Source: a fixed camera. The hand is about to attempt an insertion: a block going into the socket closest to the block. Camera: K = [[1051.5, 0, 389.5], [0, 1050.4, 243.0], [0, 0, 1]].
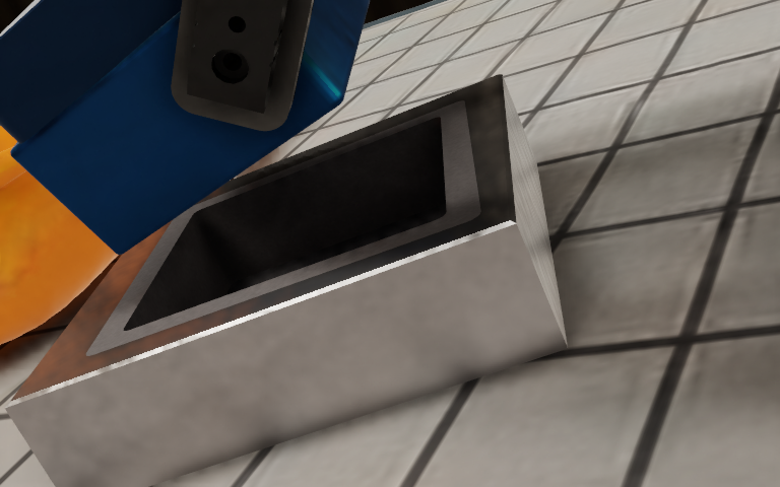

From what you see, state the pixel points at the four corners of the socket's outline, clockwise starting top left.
(195, 211), (451, 111), (443, 216), (110, 339)
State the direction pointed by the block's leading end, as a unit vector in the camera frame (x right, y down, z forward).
[0.63, 0.68, 0.38]
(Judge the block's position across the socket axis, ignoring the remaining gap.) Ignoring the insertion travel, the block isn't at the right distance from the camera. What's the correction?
Bring it closer to the camera.
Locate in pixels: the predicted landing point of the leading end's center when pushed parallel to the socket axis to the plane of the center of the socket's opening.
(293, 195)
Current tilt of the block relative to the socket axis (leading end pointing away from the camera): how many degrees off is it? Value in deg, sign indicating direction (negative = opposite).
3
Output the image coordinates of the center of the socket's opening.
(298, 213)
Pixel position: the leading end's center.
(254, 115)
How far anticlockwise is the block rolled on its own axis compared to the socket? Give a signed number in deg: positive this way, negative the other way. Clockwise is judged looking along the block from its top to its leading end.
-8
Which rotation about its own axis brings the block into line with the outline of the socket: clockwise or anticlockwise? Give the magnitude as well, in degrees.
Anticlockwise, 8°
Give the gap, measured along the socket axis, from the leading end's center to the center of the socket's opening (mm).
21.0 mm
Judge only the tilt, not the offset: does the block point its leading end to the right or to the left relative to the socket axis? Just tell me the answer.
Right
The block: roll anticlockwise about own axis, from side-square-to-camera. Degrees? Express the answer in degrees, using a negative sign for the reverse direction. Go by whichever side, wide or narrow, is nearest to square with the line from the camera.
-29
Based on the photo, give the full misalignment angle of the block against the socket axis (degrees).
17°
